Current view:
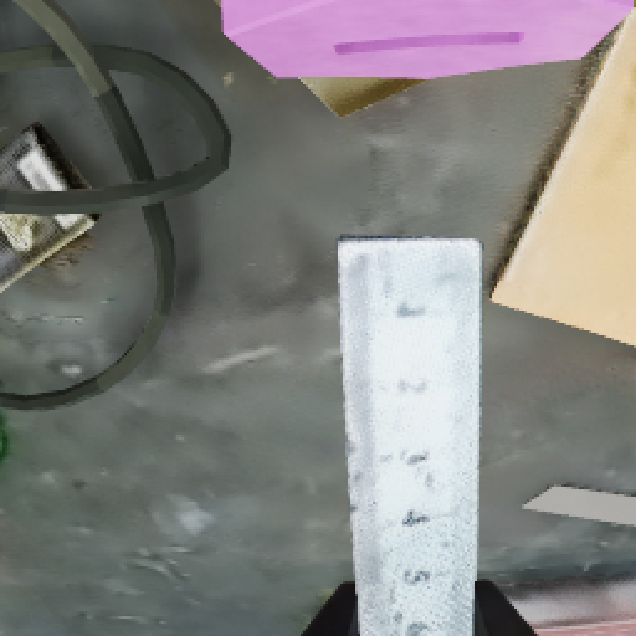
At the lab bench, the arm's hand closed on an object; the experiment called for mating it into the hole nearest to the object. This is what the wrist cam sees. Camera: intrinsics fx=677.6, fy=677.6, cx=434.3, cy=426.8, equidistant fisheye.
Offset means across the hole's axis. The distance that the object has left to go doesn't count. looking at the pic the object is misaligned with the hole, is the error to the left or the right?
to the left

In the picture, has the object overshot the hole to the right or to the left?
It has overshot to the left.

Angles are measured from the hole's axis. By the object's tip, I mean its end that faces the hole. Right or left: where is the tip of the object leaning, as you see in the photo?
right

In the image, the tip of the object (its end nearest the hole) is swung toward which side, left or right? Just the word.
right
